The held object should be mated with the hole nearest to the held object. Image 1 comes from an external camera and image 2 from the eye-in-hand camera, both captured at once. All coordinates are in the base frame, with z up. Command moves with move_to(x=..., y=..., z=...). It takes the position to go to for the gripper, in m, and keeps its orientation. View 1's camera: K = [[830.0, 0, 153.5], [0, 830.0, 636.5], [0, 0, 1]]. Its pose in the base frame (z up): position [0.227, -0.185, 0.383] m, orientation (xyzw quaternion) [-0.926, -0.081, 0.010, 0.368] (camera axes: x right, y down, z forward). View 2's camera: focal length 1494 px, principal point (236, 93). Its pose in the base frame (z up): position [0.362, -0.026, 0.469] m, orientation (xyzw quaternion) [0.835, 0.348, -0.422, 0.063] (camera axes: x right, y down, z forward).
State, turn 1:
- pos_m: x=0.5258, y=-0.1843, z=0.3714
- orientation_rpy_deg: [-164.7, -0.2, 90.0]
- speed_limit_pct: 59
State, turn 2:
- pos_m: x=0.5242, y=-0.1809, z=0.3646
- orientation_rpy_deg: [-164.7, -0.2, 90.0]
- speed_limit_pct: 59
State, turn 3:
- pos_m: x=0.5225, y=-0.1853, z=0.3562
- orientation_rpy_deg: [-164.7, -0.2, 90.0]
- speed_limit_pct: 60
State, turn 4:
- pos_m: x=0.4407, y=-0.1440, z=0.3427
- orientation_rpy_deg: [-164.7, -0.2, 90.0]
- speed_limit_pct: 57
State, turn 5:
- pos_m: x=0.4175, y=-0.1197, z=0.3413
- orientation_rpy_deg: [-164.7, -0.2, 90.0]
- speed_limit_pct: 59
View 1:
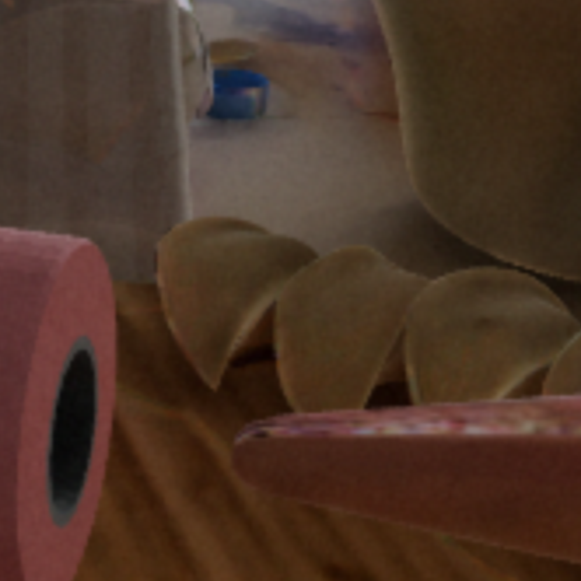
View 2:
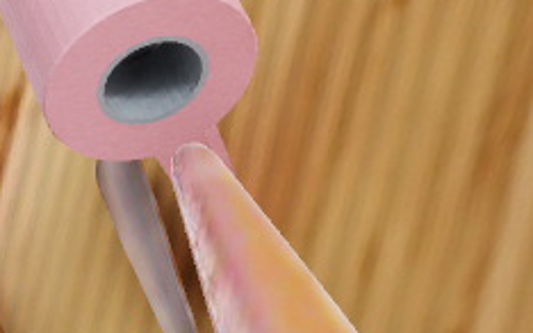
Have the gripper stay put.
move_to(x=0.4175, y=-0.1197, z=0.3413)
